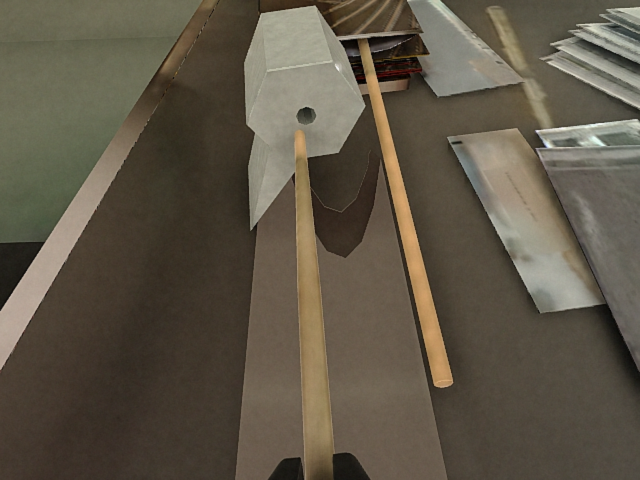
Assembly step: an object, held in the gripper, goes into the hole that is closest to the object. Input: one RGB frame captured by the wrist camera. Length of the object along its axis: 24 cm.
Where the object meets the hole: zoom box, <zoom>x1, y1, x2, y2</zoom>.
<zoom>250, 80, 360, 190</zoom>
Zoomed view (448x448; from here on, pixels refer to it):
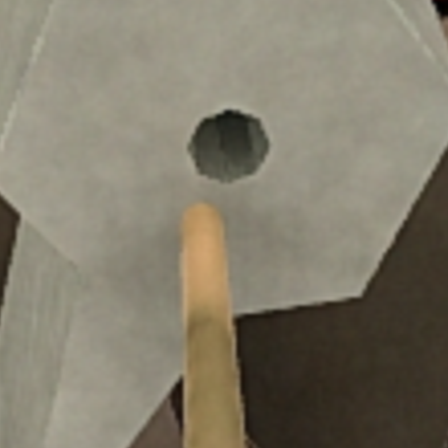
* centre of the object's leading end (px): (201, 213)
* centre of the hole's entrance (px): (229, 146)
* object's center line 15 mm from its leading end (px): (208, 335)
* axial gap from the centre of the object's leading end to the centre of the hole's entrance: 1 mm
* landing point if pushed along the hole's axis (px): (199, 202)
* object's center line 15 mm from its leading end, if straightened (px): (221, 334)
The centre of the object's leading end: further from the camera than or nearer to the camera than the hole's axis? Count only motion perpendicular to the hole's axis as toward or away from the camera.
further
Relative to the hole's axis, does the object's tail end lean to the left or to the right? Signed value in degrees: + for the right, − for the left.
-4
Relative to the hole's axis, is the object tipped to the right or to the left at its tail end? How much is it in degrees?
4° left
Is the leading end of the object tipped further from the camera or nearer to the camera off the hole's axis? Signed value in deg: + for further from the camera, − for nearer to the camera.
1
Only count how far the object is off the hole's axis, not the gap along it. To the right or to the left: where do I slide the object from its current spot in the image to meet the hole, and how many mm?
To the right, 3 mm
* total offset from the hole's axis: 5 mm
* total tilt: 4°
